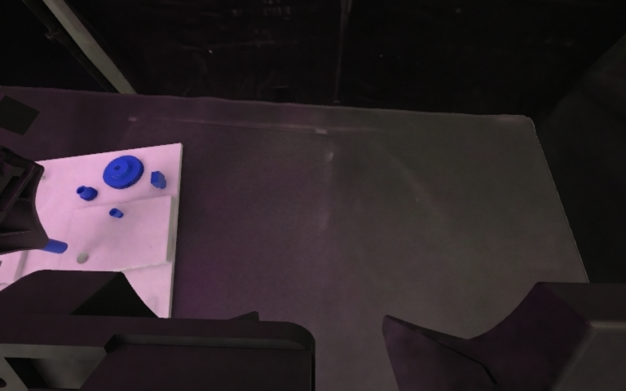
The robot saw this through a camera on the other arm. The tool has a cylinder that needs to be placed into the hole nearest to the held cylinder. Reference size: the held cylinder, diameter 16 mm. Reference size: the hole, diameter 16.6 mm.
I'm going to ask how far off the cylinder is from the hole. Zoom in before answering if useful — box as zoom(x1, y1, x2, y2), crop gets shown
zoom(20, 200, 120, 300)
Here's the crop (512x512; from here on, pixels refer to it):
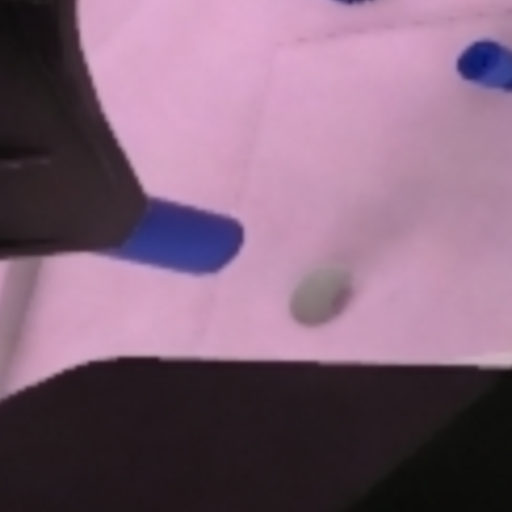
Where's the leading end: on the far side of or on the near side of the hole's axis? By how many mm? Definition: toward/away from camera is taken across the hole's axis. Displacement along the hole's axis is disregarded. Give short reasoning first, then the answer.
Leading end at [212, 245], hole at [321, 294]
Gap along the axis ≈ 28.7 mm
Pushed straight in, it lands at [306, 267]
Its miss has a component of 28.2 px to the far side
Scale that way ≈ 3.27 px/mm
Offset = 28.2 / 3.27 = 8.6 mm
Final answer: 8.6 mm to the far side
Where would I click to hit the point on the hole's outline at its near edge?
[349, 300]
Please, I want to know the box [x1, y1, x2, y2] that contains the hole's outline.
[289, 264, 353, 325]
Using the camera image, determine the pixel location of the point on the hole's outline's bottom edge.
[304, 324]
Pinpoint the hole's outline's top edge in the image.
[338, 264]
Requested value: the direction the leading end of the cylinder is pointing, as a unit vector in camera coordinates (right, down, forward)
[-0.05, 0.40, 0.92]
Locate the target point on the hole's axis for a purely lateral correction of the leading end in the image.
[228, 274]
